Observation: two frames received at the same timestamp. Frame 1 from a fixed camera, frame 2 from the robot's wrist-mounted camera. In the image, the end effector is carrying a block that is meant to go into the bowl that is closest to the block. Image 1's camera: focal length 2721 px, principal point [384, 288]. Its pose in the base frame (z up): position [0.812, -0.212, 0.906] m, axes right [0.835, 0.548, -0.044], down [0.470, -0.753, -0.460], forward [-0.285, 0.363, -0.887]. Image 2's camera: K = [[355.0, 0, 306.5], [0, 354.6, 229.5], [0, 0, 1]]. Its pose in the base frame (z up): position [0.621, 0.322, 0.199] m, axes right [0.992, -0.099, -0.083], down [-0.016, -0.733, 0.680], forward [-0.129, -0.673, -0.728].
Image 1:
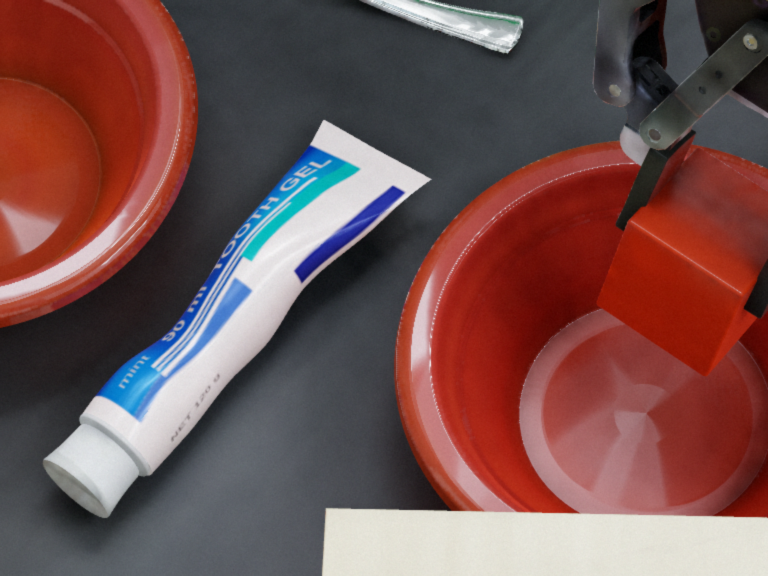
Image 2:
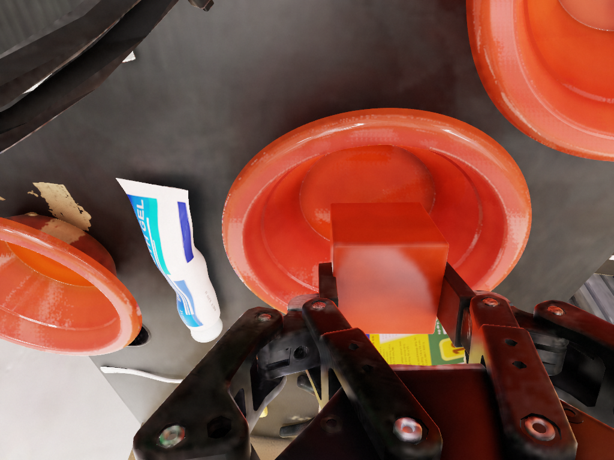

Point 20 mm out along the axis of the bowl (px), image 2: [369, 281]
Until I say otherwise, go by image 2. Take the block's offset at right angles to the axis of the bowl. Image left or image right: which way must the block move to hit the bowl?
Image left
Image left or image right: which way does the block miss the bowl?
Image right
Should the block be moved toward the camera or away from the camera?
away from the camera
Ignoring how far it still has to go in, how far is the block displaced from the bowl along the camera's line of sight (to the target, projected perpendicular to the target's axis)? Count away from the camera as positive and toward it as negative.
-19.4 mm
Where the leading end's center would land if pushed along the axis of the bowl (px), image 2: [371, 231]
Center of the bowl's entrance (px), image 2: [368, 255]
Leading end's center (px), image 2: [372, 242]
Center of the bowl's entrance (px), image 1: [650, 354]
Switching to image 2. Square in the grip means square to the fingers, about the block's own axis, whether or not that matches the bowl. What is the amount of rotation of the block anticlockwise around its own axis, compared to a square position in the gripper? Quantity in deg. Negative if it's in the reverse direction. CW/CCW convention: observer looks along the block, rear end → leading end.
-1
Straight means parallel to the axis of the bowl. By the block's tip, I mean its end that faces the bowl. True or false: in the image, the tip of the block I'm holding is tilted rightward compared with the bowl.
False
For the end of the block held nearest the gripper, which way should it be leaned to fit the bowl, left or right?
left
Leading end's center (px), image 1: [684, 303]
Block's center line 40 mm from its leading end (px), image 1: [715, 230]
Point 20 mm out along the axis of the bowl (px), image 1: [652, 329]
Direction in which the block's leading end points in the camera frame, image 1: [-0.18, 0.62, 0.77]
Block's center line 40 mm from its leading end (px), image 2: [384, 284]
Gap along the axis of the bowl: 8.8 mm
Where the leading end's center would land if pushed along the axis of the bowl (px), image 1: [682, 314]
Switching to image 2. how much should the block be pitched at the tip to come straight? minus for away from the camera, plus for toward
+16°
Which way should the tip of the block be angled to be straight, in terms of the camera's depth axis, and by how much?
Toward the camera, 16°
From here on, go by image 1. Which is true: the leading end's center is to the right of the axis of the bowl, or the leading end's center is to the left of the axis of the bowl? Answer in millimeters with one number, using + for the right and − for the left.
9.7
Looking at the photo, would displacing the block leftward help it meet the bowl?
Yes
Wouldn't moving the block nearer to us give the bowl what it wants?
Yes
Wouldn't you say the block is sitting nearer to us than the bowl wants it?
No
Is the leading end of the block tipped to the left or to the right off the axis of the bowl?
Left
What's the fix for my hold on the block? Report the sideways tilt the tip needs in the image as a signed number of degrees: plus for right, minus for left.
11°
